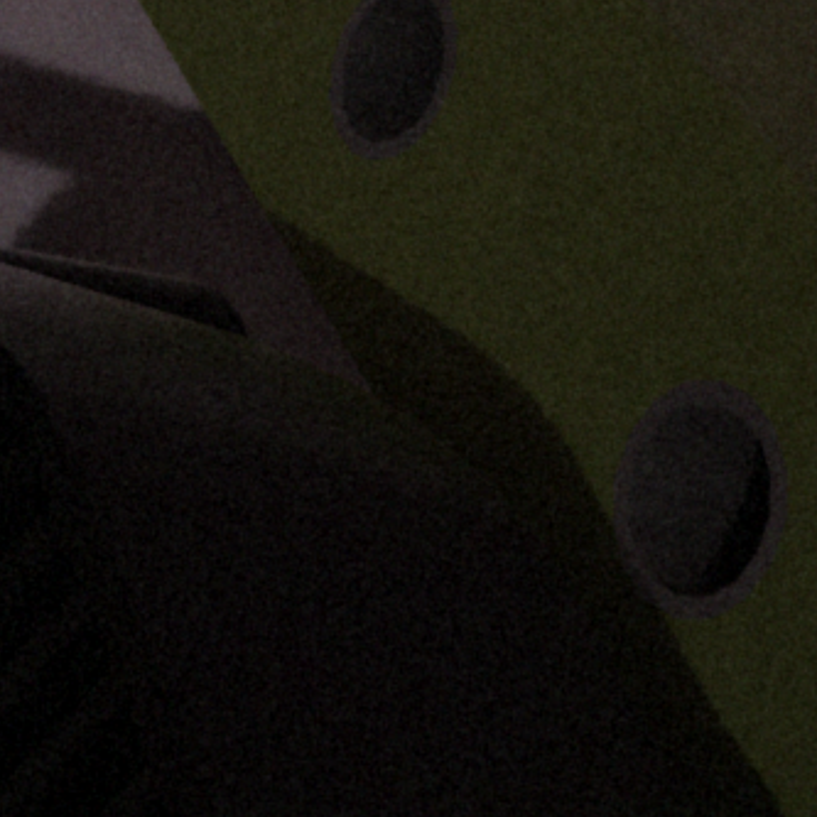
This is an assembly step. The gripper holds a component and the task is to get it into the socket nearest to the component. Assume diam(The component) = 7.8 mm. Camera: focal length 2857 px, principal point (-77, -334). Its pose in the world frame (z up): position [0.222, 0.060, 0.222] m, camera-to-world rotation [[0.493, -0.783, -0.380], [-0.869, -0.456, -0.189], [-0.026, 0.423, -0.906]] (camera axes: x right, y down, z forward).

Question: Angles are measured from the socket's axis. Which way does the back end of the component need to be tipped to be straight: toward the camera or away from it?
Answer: The back end needs to be tipped away from the camera.

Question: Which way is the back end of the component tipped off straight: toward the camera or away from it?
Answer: The back end is tipped toward the camera.

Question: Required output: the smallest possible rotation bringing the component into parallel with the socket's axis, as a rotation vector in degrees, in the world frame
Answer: [-11, -1, 4]

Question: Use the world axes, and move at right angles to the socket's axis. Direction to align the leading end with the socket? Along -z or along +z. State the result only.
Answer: +z

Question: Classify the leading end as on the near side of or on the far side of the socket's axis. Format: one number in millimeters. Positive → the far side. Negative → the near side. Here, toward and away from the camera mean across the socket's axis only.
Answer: 8.5

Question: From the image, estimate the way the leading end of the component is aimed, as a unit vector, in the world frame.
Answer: [-0.07, -0.88, -0.47]

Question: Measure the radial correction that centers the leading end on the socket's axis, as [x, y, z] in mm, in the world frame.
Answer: [5.3, -1.9, 6.4]

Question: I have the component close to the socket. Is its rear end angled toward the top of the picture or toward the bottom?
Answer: Bottom

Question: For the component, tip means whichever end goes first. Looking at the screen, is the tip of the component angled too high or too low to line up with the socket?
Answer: Too high
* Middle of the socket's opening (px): (697, 497)
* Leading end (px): (199, 368)
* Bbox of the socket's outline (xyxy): [628, 400, 770, 596]
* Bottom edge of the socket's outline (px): (679, 596)
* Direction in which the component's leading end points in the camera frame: [0.74, 0.25, 0.62]
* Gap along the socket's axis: 24.0 mm
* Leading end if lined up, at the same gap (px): (308, 397)
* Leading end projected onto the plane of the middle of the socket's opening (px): (576, 465)
